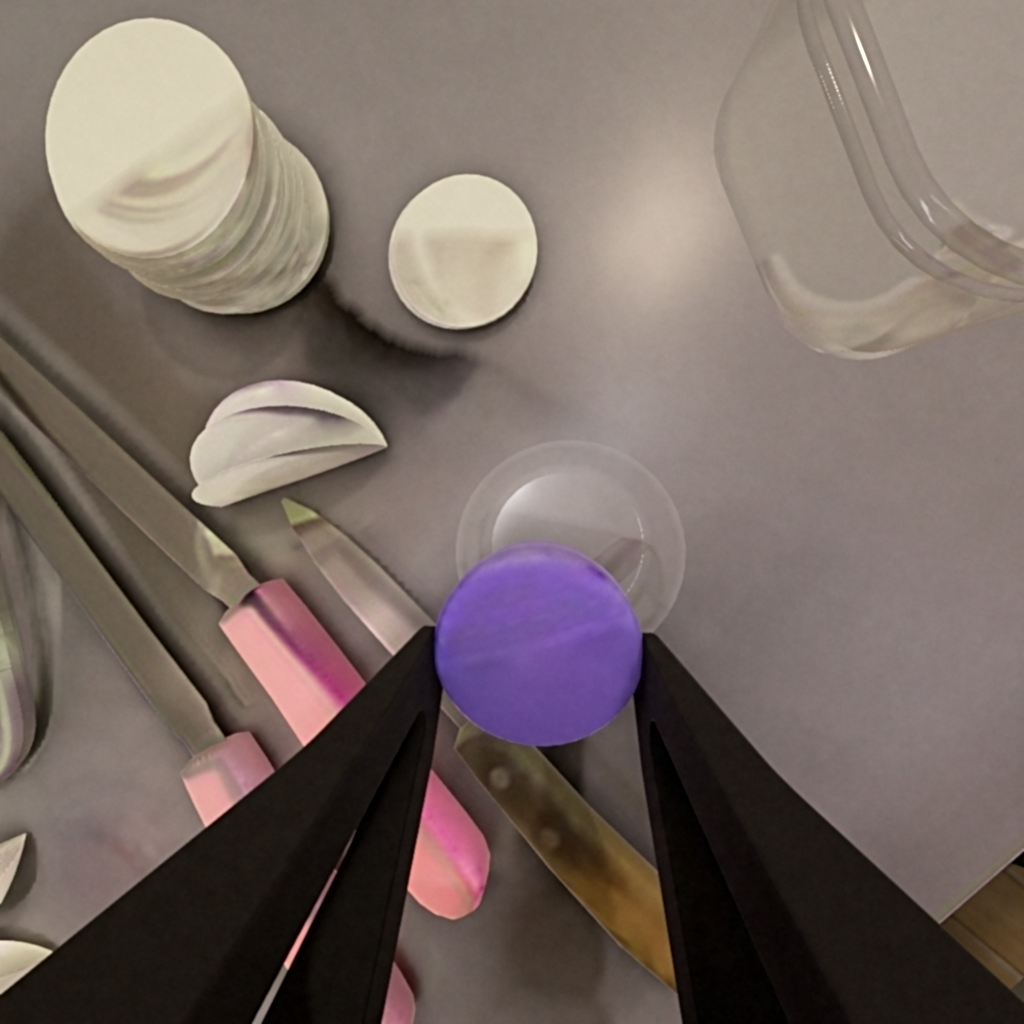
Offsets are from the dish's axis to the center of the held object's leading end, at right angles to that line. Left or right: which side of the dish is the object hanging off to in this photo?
left

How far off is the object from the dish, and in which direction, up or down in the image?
13 mm down

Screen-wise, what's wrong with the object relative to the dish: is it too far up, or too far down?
It's too far down on the screen.

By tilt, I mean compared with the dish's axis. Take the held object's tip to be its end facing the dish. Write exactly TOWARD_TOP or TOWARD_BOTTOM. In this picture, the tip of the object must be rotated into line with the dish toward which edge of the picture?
TOWARD_BOTTOM

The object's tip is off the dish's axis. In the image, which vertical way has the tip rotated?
Up
